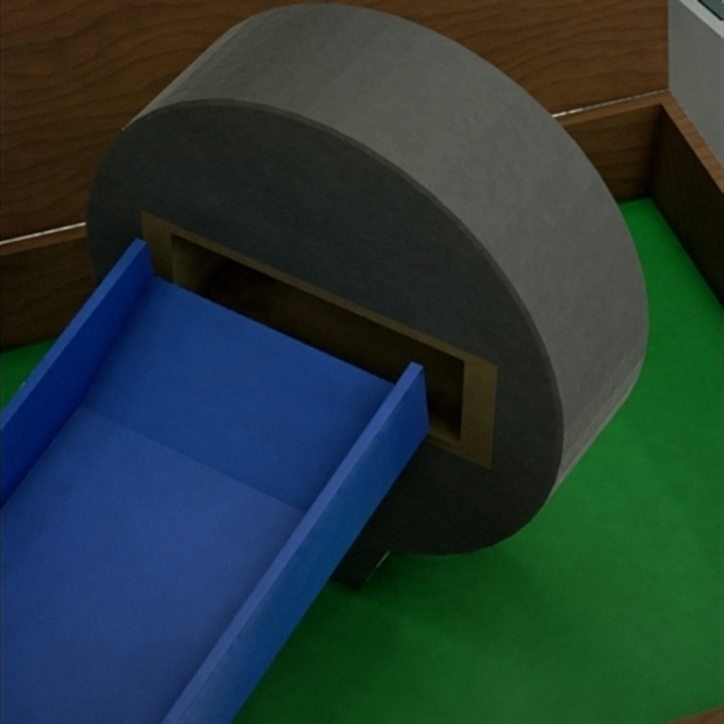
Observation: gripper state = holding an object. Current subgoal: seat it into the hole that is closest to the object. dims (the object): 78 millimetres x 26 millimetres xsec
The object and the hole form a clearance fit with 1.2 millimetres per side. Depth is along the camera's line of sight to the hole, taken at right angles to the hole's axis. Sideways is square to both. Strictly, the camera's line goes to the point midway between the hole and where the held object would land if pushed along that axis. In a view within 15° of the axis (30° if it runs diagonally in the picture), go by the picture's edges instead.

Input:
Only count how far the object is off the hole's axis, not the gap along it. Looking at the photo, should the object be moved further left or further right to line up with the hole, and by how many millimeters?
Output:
Further right, 6.5 mm
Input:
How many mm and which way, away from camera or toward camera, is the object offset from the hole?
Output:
2.1 mm toward the camera.
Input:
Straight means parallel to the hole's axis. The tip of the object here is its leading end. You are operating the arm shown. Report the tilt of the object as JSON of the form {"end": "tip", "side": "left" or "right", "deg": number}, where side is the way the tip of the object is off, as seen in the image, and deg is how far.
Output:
{"end": "tip", "side": "left", "deg": 6}
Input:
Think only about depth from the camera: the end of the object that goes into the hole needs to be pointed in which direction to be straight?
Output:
Away from the camera
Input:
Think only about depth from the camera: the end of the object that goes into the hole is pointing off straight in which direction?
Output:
Toward the camera
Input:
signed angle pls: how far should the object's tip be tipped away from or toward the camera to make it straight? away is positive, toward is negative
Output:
+10°
